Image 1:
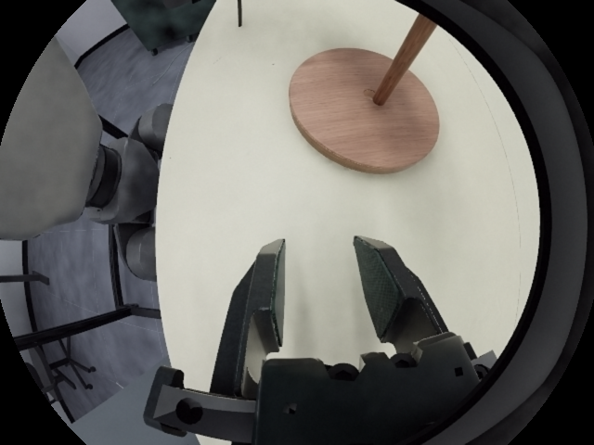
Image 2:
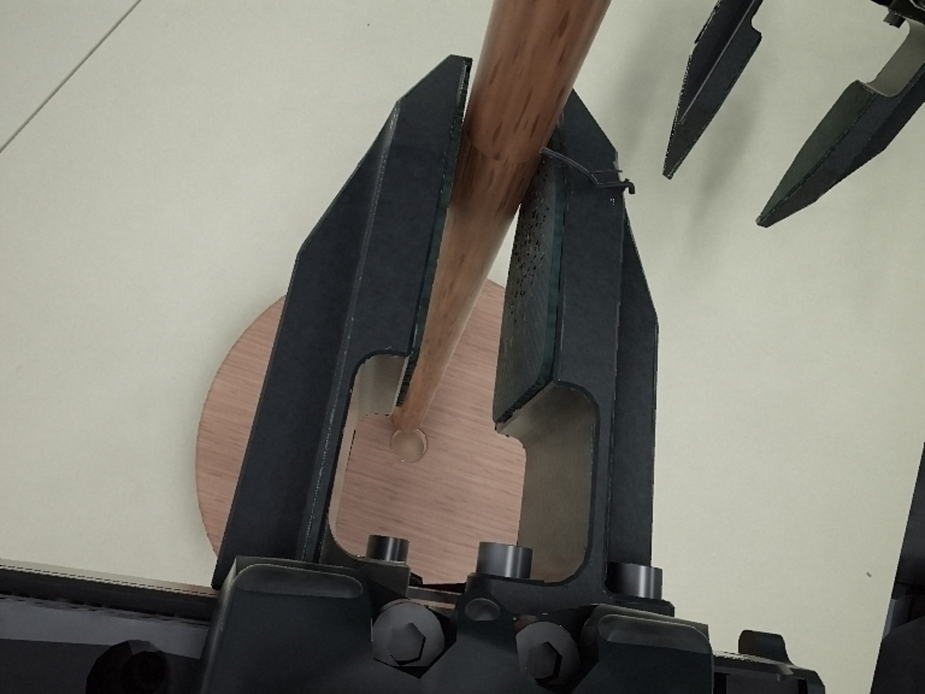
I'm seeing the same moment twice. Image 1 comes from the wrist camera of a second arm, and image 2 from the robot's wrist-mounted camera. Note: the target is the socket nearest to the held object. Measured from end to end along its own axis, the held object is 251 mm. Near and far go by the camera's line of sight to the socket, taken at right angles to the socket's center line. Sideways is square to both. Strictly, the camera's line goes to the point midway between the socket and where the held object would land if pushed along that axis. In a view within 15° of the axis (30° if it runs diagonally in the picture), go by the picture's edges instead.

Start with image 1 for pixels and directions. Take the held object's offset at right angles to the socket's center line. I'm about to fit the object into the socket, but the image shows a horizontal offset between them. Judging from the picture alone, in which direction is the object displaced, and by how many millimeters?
Right, 9 mm.
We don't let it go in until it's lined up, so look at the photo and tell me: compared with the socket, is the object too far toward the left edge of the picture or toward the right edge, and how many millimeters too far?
Toward the right edge, 9 mm
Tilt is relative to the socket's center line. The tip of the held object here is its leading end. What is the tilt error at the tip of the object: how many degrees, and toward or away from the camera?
3.6° away from the camera
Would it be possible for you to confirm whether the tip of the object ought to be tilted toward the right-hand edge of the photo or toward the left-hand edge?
It ought to be tilted toward the right-hand edge.
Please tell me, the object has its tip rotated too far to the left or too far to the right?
Too far to the left.
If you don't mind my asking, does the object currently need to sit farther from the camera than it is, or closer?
farther
